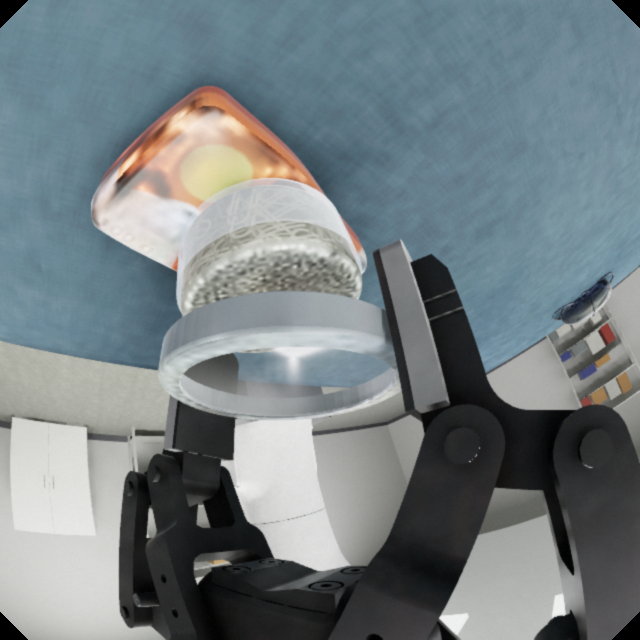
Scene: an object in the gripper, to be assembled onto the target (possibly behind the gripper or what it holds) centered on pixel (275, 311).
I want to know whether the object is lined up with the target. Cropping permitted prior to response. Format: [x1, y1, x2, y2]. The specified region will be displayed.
[110, 140, 480, 510]
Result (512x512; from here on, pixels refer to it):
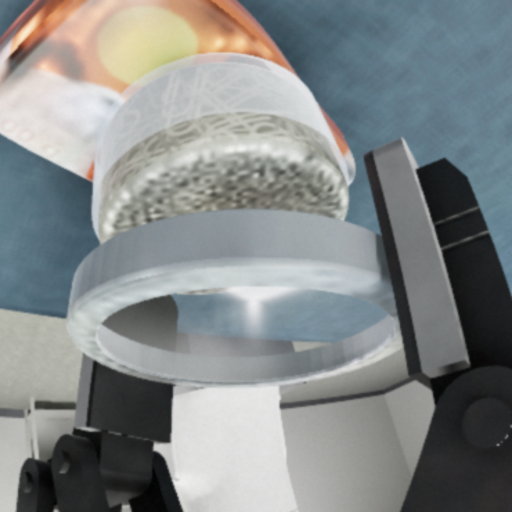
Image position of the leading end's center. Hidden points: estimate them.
(244, 310)
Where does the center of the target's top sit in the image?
(229, 237)
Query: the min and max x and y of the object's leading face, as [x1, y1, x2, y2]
[73, 208, 414, 358]
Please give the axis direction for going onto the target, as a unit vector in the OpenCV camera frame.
[-0.26, -0.83, 0.50]
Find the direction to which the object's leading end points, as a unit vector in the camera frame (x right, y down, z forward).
[-0.08, -0.85, 0.52]
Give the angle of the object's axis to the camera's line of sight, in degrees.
67°
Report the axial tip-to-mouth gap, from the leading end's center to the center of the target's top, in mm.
19.7 mm
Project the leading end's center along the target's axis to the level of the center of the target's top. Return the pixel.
(225, 225)
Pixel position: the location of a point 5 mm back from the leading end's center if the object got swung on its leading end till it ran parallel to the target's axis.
(250, 335)
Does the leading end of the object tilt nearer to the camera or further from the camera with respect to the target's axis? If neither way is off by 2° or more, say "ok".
ok
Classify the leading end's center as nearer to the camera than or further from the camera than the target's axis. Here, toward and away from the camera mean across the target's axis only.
Nearer
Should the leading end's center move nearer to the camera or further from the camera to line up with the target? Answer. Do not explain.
Further
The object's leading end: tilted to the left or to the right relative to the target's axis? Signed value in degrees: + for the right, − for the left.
10
